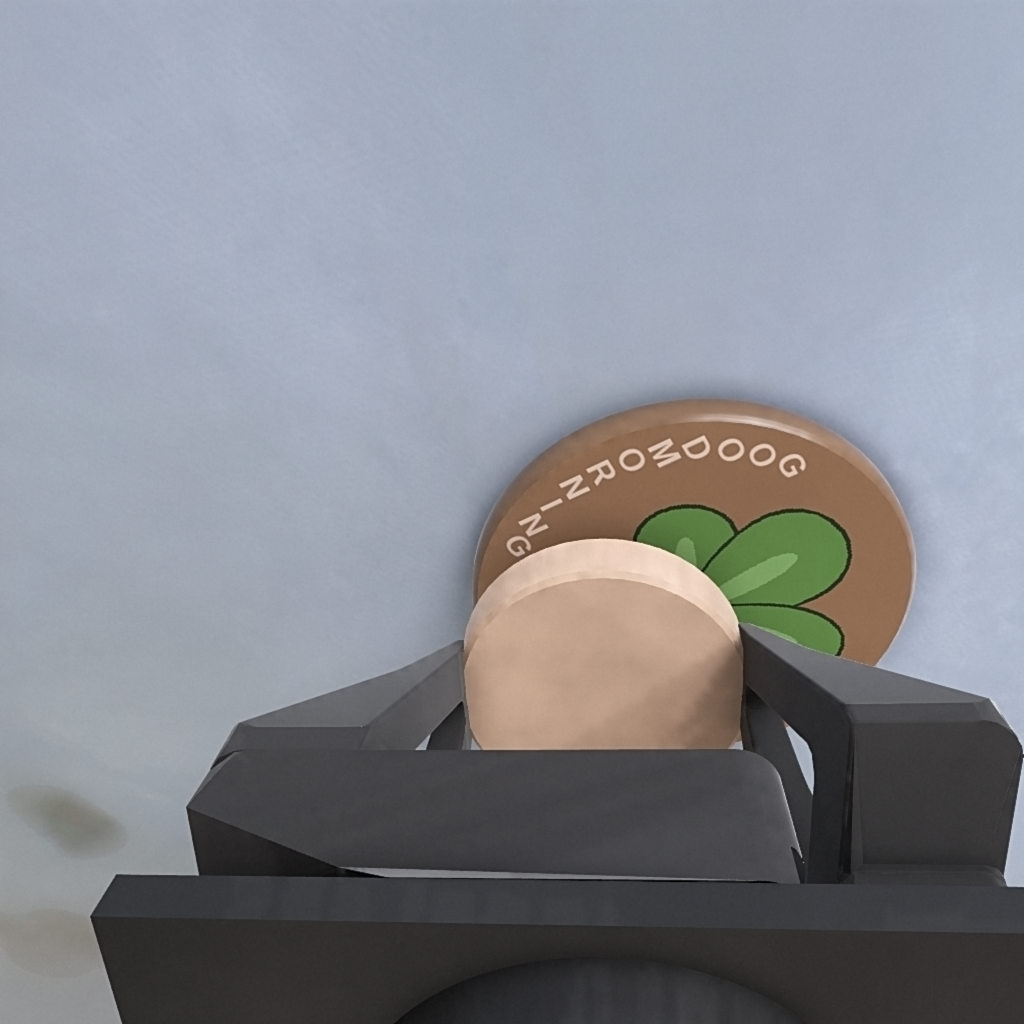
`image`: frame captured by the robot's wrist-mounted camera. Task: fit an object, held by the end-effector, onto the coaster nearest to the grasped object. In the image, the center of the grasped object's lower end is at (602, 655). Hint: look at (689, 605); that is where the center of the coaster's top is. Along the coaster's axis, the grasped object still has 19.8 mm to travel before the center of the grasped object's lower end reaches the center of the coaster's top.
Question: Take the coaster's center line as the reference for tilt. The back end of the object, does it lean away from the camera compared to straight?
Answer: No
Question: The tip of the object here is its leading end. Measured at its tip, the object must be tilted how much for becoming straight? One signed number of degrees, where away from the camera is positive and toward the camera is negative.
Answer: -8°
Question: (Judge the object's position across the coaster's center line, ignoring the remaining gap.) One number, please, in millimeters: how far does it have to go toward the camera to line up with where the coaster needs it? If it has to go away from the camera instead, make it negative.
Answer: -6.1 mm
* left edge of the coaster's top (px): (475, 624)
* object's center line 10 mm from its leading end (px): (602, 685)
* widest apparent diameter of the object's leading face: 278 px
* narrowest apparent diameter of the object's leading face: 225 px
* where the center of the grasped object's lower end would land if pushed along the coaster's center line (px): (599, 592)
